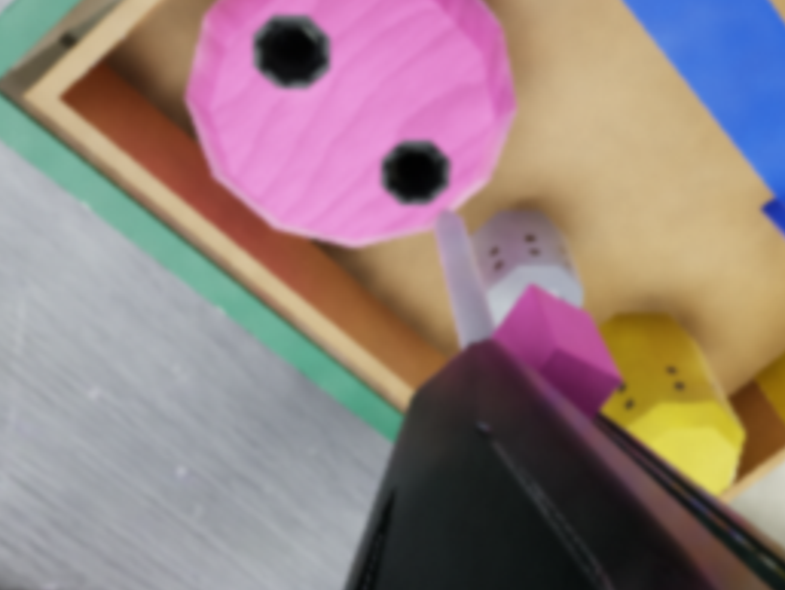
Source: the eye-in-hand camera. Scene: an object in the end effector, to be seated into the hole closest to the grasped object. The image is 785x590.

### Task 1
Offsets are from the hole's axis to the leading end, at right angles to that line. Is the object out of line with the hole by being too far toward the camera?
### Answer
No
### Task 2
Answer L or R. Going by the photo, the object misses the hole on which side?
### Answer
R
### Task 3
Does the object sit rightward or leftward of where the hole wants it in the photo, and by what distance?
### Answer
Rightward, 3.2 mm
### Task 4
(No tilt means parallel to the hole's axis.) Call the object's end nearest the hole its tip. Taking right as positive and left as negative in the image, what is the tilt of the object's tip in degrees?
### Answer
-2°
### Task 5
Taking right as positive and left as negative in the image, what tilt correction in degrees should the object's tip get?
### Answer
2°
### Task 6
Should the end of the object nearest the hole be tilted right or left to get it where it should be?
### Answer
right
